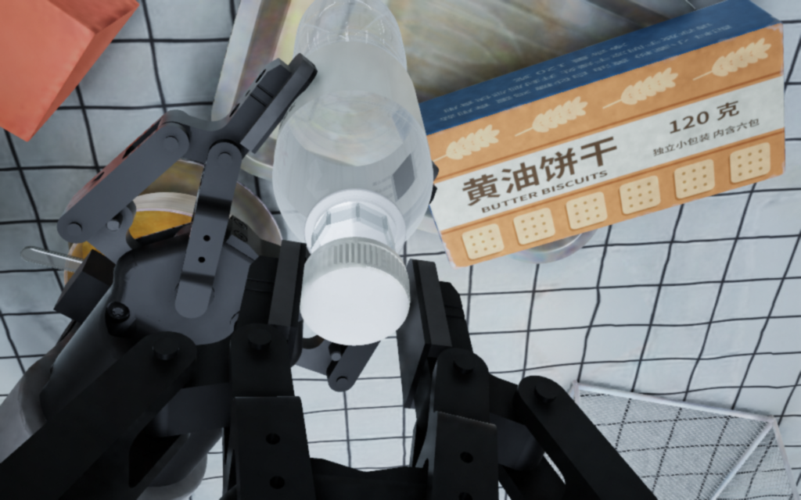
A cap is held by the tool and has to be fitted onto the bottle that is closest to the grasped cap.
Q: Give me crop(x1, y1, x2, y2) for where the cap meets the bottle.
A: crop(270, 170, 440, 340)
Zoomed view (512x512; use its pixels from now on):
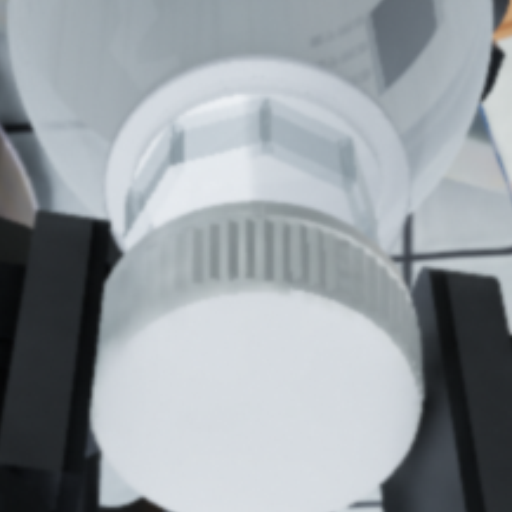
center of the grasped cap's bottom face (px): (255, 327)
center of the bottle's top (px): (252, 252)
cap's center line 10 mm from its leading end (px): (256, 400)
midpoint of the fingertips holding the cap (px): (250, 364)
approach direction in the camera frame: [-0.07, -0.56, 0.83]
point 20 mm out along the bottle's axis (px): (255, 382)
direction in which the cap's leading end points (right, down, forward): [-0.06, -0.60, 0.80]
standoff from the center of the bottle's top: 9.9 mm
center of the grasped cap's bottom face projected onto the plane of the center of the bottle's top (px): (254, 265)
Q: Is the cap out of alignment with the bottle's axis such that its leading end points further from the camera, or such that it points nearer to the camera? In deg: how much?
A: nearer, 3°
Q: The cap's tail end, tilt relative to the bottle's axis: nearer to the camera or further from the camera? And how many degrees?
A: further, 3°
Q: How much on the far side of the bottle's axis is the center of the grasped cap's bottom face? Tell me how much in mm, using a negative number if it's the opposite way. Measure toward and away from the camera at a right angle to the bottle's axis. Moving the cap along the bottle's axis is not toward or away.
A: 1.5
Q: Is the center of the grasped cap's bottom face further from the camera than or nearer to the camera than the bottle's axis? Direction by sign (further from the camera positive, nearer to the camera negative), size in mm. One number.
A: 1.5
